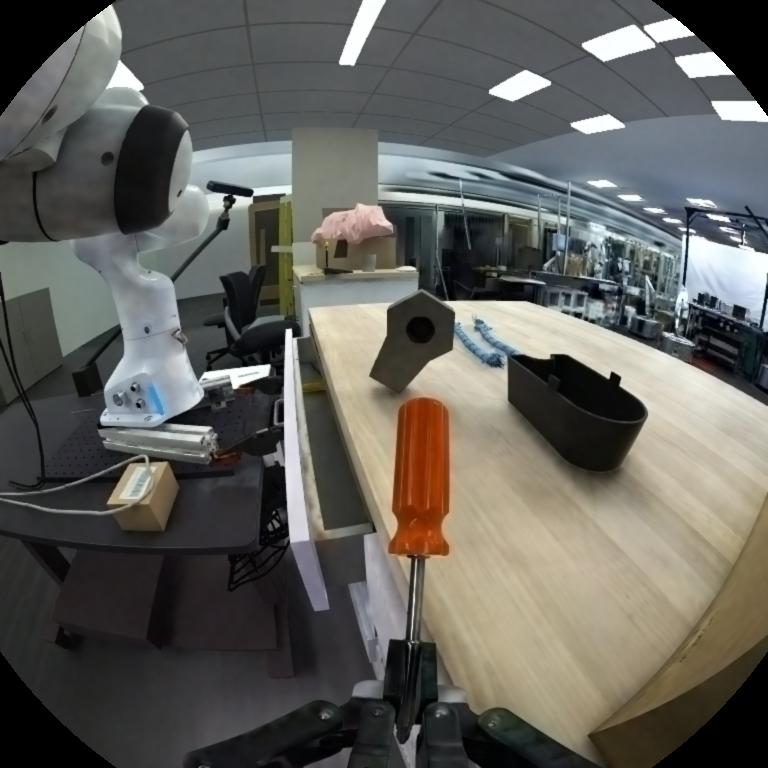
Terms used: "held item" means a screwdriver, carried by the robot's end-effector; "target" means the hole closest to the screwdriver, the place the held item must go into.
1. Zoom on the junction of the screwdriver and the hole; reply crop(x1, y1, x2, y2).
crop(210, 240, 620, 650)
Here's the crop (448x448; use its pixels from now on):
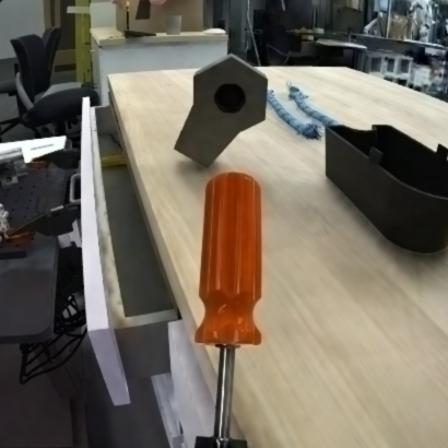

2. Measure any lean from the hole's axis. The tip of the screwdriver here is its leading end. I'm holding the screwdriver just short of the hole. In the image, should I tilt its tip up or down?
Down

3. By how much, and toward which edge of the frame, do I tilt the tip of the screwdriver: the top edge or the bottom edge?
32° toward the bottom edge

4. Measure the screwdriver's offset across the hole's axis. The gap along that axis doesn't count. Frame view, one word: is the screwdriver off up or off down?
up

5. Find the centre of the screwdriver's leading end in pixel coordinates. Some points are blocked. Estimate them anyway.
[233, 182]

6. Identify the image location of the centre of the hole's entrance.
[229, 98]

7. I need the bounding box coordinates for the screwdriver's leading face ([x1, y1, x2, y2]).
[209, 169, 257, 193]

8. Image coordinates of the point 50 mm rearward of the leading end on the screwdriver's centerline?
[230, 272]

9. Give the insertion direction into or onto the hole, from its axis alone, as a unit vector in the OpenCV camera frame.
[0.11, -0.41, 0.91]

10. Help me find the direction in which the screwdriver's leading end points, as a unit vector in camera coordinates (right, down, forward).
[0.08, -0.83, 0.56]

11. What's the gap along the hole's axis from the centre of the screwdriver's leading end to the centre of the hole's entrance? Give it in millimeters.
Unclear from nearly end-on: roughly 170 to 208 mm. A look from the side would help.

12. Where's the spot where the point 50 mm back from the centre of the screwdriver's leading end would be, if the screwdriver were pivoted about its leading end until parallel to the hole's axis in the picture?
[232, 238]

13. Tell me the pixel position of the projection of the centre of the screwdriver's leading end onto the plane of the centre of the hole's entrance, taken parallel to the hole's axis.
[232, 95]
